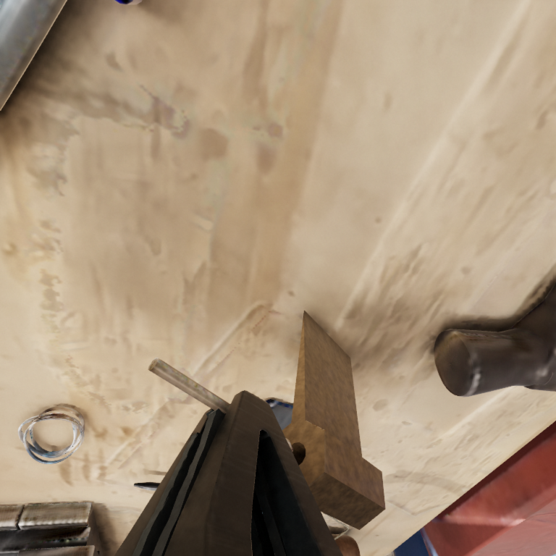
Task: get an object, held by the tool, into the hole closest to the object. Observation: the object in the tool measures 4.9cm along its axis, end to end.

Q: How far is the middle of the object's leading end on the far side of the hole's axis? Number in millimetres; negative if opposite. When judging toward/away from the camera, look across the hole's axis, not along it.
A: -9.2
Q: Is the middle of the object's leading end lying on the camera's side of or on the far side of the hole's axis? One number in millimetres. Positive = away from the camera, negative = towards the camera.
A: -9.2
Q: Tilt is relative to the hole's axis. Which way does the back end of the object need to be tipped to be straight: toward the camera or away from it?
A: The back end needs to be tipped toward the camera.
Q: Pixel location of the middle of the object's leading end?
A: (291, 450)
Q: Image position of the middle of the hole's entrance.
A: (295, 454)
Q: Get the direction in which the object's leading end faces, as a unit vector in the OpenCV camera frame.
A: [0.64, 0.61, 0.47]
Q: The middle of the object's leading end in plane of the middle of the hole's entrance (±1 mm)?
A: no
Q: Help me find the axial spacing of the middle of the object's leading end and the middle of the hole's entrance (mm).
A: 14.1 mm
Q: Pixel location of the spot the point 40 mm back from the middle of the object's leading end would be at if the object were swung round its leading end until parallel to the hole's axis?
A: (190, 389)
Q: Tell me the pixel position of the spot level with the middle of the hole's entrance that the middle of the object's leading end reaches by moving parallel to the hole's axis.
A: (317, 466)
